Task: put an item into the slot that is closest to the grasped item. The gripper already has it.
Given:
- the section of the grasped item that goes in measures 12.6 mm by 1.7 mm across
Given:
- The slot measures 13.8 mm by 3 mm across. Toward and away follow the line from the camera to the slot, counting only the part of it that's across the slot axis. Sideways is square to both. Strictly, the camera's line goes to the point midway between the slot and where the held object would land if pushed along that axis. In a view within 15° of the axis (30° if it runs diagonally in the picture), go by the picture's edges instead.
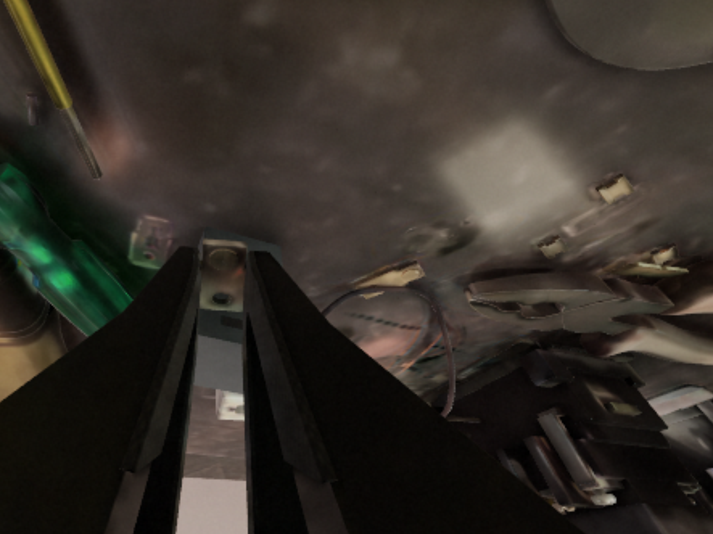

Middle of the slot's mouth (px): [246, 325]
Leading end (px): [220, 308]
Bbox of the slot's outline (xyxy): [223, 316, 268, 334]
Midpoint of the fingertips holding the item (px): [223, 269]
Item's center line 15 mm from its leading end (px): [223, 273]
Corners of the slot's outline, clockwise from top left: [224, 316], [267, 326], [268, 334], [223, 324]
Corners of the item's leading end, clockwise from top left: [198, 303], [243, 307], [243, 312], [197, 309]
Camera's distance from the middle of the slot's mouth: 10.9 cm
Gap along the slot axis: 6 mm
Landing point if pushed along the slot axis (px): [214, 319]
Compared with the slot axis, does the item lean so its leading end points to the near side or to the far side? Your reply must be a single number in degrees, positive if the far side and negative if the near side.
+8
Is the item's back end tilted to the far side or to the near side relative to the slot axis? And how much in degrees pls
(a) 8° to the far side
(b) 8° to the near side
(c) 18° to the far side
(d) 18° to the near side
b
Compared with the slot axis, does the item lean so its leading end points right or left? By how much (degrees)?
13° right
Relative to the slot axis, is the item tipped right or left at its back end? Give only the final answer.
Left
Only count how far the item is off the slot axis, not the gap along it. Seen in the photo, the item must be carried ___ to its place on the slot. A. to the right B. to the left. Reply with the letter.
A
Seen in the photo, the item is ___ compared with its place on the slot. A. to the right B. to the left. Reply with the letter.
B
